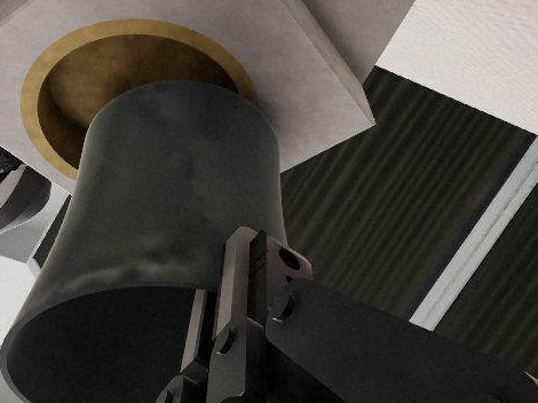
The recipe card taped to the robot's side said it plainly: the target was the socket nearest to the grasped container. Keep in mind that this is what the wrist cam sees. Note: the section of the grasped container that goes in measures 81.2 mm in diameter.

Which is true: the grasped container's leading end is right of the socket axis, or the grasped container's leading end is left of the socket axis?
Right

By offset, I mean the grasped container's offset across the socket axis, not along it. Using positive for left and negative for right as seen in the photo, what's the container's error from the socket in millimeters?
-17 mm

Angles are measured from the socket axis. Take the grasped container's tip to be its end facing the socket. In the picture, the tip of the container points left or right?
right

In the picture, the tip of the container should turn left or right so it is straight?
left

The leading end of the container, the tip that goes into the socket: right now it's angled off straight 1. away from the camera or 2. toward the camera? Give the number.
1
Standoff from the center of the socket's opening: 4 mm
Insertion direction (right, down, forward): [-0.06, -0.67, 0.74]
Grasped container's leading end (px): (183, 156)
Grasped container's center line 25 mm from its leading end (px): (180, 200)
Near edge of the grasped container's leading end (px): (188, 78)
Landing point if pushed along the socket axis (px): (183, 149)
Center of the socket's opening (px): (142, 120)

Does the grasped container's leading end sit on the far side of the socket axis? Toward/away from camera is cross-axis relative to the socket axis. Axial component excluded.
Yes

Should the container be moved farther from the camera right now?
No
